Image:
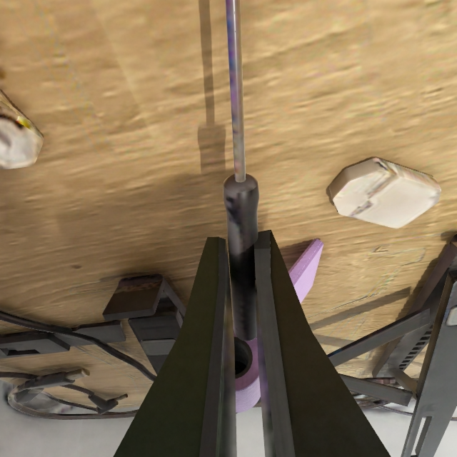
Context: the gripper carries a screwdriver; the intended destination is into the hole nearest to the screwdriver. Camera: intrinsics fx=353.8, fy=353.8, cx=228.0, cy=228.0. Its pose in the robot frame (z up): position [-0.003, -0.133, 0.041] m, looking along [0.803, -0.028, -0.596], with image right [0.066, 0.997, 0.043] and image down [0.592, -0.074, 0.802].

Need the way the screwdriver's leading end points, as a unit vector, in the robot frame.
[0.98, -0.02, 0.21]

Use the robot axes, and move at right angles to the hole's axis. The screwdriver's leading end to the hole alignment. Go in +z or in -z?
+z

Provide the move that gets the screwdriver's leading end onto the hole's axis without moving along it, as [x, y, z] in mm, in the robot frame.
[0.0, -5.9, 3.6]

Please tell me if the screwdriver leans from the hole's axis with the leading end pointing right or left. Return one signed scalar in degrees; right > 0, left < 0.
-2

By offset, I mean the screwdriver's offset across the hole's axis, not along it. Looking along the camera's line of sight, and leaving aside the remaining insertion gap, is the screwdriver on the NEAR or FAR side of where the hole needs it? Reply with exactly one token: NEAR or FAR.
FAR

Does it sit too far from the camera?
Yes.

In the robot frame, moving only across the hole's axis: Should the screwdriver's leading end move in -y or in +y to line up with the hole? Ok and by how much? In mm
5.9 mm -y

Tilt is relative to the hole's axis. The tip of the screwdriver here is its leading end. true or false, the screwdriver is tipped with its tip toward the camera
true

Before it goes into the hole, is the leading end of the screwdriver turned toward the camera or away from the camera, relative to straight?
toward
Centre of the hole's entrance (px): [231, 357]
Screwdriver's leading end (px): [246, 331]
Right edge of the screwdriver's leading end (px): [259, 329]
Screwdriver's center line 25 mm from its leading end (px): [244, 280]
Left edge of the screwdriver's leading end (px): [234, 332]
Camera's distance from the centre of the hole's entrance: 13.1 cm
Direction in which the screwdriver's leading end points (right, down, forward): [0.06, 0.75, 0.66]
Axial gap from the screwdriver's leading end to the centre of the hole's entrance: 14.6 mm
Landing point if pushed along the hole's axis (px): [247, 345]
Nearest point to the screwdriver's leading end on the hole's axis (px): [229, 343]
